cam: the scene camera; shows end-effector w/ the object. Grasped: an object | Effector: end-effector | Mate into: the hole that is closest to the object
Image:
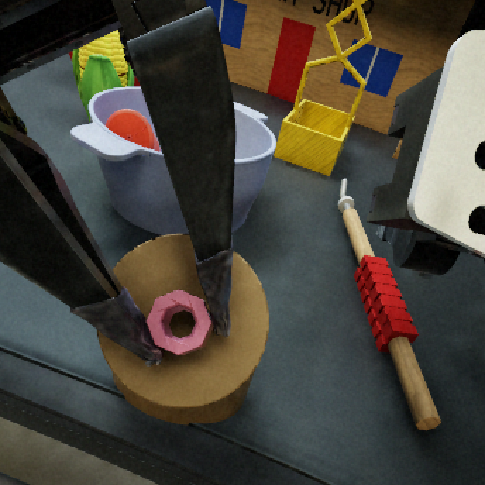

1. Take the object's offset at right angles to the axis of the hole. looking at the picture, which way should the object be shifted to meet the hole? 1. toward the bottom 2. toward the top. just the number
2

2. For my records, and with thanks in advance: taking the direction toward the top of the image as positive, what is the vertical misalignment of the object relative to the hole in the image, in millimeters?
-1.5 mm

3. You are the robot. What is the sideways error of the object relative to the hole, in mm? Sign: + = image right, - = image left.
+1.1 mm
